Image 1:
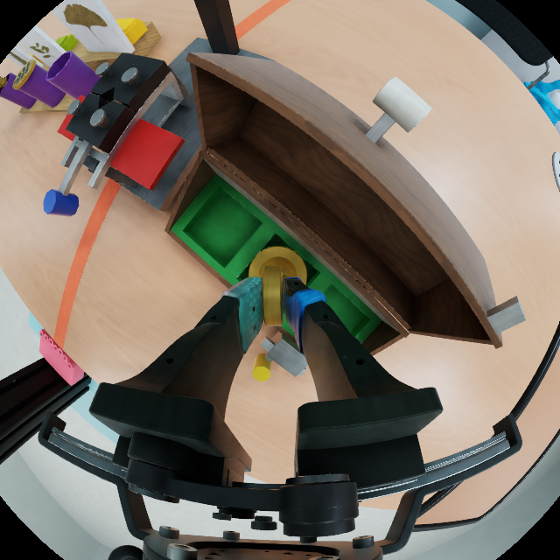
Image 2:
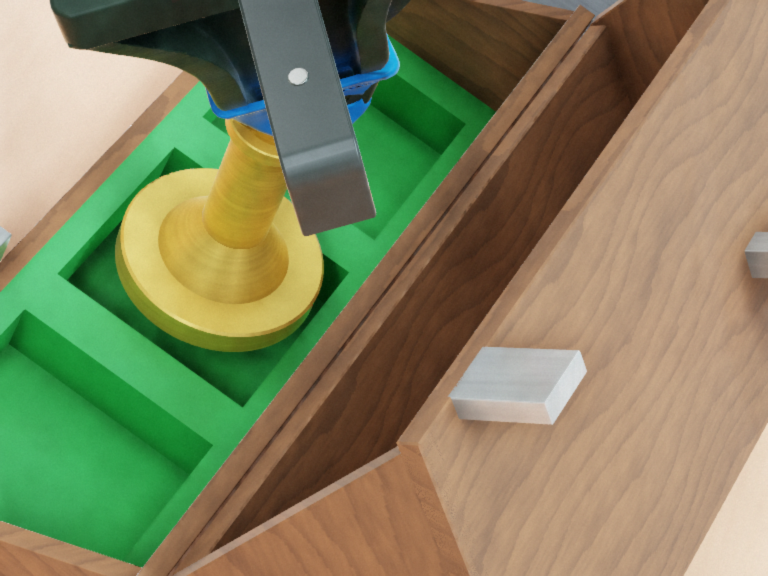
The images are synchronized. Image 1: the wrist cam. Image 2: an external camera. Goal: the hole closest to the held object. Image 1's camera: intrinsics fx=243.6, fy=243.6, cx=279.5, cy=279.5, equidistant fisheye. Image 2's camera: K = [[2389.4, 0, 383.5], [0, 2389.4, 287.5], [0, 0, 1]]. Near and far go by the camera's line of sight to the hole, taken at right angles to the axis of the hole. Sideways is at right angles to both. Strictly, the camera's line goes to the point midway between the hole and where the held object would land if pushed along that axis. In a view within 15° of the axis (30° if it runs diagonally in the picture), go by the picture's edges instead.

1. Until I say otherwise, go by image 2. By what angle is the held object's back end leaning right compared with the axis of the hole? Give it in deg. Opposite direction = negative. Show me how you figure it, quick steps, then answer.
Leading end at (216, 267)
30 mm back along its center line: (255, 171)
If it were straight, that would be at (267, 175)
The difference has a component of 12.3 px left
At about 5.46 px/mm, that's 12.3 / 5.46 = 2.3 mm
Its back end leans asin(2.3 / 30) = 4° that way, so its leading end points right
=> -4
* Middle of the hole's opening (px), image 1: (278, 275)
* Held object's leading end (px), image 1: (278, 274)
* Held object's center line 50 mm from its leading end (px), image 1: (274, 291)
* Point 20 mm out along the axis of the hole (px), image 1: (277, 278)
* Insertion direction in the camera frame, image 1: [0.00, -0.12, 0.99]
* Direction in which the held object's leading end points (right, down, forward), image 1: [0.03, -0.19, 0.98]
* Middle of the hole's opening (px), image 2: (207, 273)
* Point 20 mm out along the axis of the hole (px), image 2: (240, 213)
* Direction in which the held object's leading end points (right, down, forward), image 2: [-0.29, 0.58, 0.76]
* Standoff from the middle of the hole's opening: 2.0 mm
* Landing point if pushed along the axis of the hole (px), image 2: (213, 273)
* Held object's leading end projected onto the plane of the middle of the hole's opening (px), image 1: (278, 273)

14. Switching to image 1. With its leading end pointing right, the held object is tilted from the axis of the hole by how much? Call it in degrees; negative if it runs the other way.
+1
